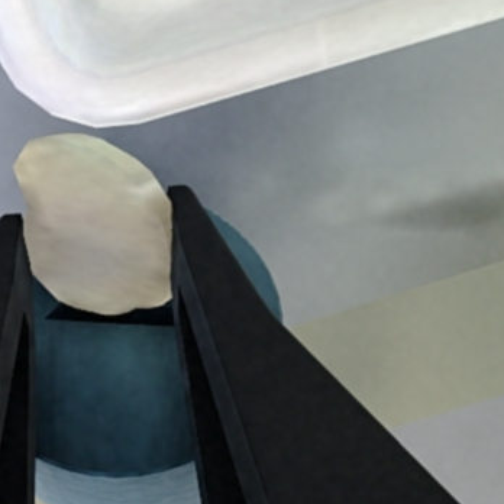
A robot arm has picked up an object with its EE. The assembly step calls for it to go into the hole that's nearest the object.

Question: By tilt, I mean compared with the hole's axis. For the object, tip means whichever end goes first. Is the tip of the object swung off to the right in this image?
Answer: Yes.
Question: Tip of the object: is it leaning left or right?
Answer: Right.
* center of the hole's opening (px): (119, 314)
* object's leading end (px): (119, 310)
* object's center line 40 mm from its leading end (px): (77, 171)
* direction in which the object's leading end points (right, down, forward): [0.15, 0.58, 0.80]
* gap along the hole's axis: 1.3 mm
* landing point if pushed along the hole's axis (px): (119, 314)
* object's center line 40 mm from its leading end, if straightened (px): (103, 168)
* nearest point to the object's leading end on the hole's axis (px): (119, 310)
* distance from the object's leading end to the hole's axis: 0.0 mm
